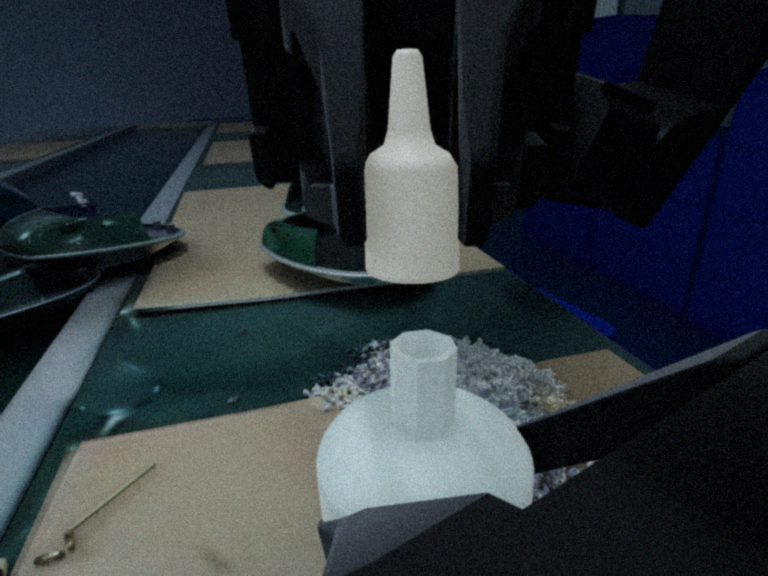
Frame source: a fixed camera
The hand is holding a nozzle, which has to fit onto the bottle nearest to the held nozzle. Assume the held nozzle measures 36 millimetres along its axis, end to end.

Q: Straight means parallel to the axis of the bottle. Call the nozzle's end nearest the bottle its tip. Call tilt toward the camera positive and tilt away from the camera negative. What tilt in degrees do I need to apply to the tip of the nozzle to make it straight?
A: -2°

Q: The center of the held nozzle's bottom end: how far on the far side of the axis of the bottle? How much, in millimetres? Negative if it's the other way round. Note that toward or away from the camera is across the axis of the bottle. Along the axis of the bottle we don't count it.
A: 1.6

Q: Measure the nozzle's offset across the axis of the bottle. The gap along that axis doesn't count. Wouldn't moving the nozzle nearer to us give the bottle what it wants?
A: Yes

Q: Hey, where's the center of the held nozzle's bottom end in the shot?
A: (412, 267)

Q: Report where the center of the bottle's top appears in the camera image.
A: (423, 345)

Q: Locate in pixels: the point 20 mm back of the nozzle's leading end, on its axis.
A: (412, 155)

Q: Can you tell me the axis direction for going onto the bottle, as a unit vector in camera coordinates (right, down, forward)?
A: [0.03, 0.92, 0.39]

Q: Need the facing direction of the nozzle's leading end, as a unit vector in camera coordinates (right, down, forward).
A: [0.02, 0.93, 0.36]

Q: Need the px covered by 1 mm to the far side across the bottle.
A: 2.6

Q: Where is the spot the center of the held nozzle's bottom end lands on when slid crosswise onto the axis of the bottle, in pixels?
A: (422, 270)

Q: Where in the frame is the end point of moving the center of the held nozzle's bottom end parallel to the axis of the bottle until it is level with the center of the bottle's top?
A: (413, 341)
